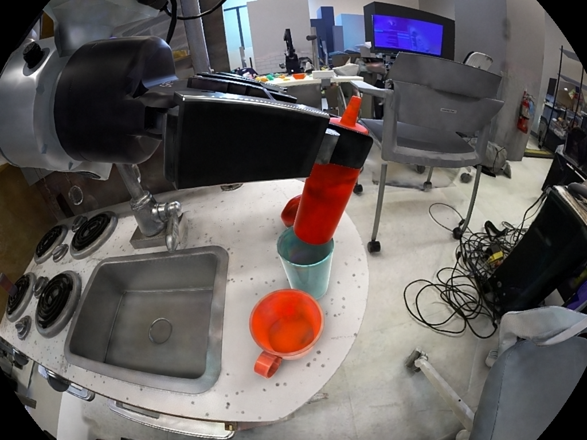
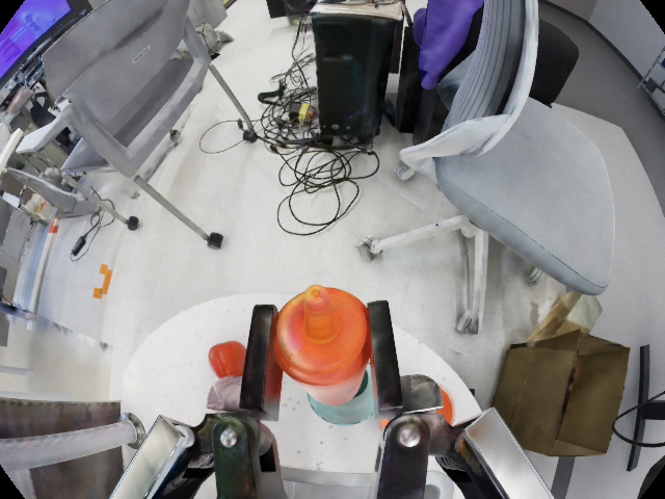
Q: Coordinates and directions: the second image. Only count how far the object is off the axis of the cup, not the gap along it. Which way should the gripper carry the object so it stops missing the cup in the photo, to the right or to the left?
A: It should carry it to the right.
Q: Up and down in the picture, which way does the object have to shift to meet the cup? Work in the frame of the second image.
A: Down
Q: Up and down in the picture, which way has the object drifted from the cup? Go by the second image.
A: Up
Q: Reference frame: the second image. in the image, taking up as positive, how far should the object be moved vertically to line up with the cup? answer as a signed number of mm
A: -8.8 mm
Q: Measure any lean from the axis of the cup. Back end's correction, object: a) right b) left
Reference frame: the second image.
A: b
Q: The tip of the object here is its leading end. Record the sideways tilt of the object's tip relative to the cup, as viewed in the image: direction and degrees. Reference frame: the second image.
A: Left, 3°
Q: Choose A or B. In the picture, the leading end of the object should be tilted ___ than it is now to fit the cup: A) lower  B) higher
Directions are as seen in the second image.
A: B
